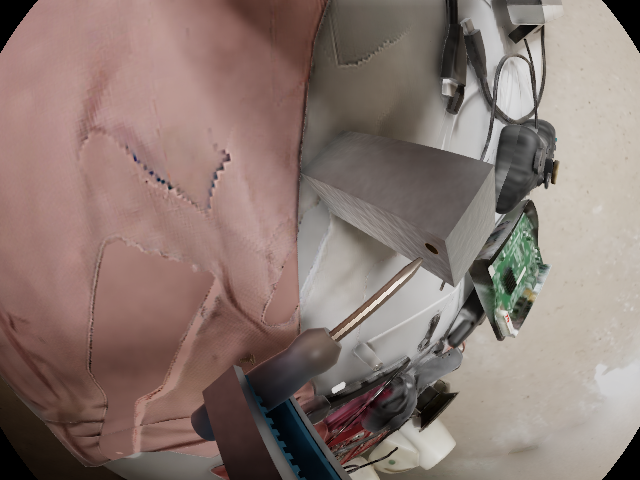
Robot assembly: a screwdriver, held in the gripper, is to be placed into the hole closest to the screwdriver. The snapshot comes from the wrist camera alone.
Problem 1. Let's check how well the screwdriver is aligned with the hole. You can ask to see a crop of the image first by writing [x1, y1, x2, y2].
[350, 210, 470, 330]
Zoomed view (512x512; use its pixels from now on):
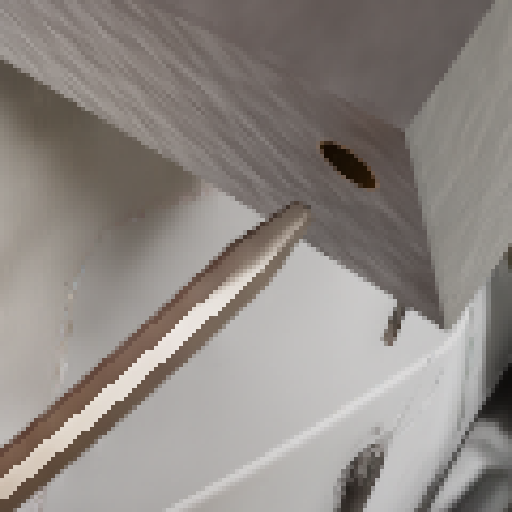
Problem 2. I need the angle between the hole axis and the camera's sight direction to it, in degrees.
71
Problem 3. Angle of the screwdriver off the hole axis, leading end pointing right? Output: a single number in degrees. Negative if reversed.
8
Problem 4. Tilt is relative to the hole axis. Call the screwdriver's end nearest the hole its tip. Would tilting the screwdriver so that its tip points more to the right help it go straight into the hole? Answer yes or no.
no
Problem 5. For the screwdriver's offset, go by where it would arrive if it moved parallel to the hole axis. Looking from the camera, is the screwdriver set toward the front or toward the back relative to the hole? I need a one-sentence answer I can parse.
It is set toward the back.
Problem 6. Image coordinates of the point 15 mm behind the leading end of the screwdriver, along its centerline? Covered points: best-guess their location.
(157, 348)
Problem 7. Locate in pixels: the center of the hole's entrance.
(347, 165)
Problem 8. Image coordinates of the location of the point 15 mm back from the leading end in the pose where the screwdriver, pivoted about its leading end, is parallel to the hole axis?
(178, 368)
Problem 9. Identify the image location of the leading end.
(309, 205)
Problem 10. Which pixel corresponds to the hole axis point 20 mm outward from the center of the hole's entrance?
(154, 406)
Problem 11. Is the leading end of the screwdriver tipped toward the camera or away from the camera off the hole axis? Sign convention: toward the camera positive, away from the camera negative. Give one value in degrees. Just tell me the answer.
1
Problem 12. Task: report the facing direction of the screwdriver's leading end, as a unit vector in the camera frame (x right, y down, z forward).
[0.75, -0.66, 0.02]
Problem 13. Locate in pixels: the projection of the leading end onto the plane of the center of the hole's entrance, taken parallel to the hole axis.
(320, 190)
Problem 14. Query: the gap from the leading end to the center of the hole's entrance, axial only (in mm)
1.4
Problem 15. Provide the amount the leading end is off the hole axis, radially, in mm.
8.1
